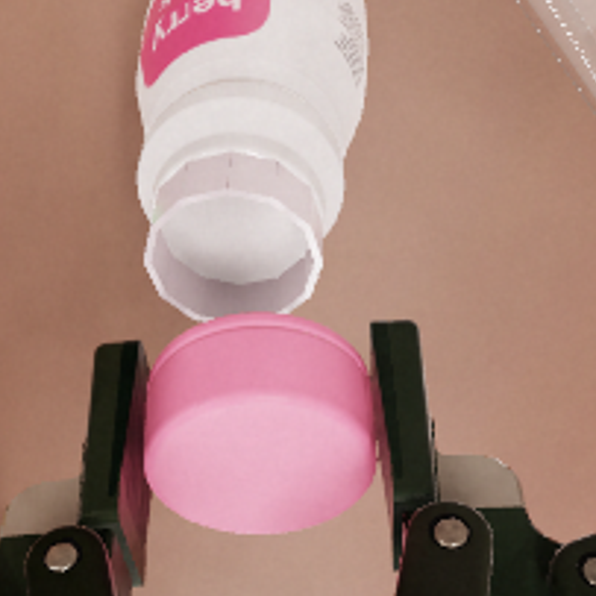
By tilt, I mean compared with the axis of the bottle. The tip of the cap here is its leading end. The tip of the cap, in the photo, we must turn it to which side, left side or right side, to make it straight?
right
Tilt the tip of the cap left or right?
Right
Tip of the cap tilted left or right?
Left
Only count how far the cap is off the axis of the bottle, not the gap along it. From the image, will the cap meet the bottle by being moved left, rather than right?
Yes
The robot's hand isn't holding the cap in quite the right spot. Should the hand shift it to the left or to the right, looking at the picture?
It should shift it to the left.
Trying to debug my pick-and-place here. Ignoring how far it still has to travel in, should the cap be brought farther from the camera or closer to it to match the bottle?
Closer
